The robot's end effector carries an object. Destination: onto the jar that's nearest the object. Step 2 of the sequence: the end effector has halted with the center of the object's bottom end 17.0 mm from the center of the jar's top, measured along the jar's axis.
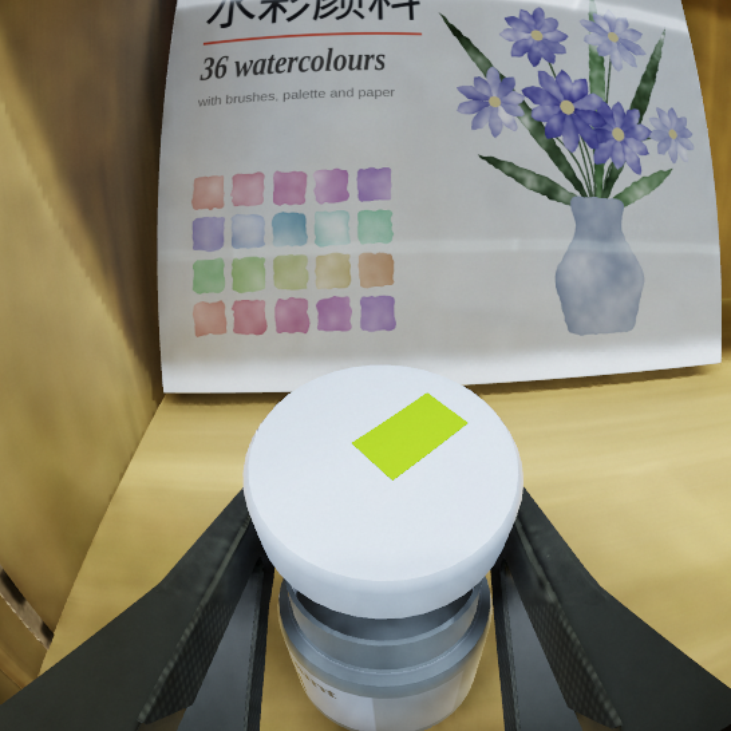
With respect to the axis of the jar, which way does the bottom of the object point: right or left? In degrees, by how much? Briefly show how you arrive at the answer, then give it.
Bottom at (382, 501)
10 mm back along its center line: (383, 470)
If it were straight, that would be at (382, 461)
The difference has a component of 1.0 px right
At about 5.91 px/mm, that's 1.0 / 5.91 = 0.2 mm
Its upper end leans asin(0.2 / 10) = 1° that way, so its bottom points left
So: 1 degree left

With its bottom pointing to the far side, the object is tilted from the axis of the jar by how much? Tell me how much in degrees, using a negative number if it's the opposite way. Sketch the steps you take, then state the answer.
If it were straight, the object would be seen about 44° from end-on
It's seen about 32° from end-on
Its upper end leans 44 - 32 = 12° to the near side, so its bottom points to the far side
So: 12

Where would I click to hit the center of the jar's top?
(383, 559)

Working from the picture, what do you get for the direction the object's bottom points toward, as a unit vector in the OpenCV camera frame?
[-0.03, 0.81, 0.59]

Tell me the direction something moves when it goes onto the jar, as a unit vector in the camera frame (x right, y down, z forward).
[-0.01, 0.91, 0.40]

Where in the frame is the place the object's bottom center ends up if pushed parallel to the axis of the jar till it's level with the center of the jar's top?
(384, 557)
